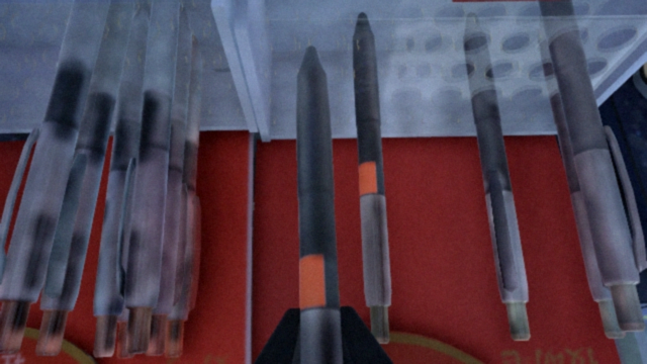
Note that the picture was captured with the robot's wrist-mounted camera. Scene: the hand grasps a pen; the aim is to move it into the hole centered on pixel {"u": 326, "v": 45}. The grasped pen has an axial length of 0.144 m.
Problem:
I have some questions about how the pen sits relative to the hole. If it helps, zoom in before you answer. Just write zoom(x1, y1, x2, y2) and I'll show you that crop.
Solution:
zoom(230, 0, 370, 140)
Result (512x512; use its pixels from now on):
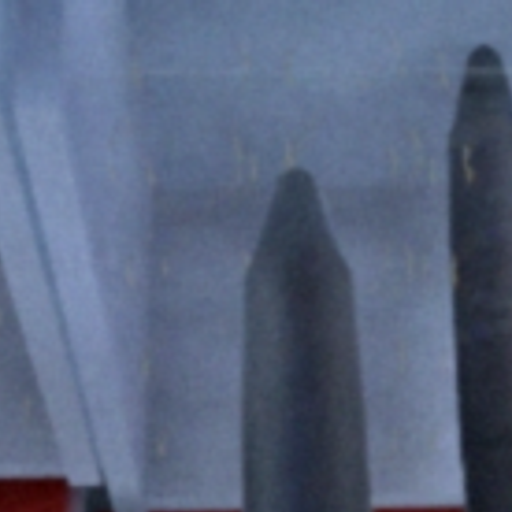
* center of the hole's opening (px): (353, 166)
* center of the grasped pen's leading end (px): (295, 176)
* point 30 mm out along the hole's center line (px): (363, 433)
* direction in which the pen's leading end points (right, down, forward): [-0.04, -0.87, 0.49]
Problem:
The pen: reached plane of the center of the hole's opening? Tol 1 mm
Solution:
no
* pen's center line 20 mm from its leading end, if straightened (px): (298, 354)
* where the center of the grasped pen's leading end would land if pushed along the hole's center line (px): (294, 147)
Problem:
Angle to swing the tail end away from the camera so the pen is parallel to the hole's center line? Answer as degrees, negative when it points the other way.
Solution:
+5
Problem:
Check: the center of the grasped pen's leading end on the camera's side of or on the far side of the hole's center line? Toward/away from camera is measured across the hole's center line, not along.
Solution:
camera's side
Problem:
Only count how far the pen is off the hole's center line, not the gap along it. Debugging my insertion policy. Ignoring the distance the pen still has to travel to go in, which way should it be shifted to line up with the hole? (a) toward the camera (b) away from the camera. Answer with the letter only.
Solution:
b
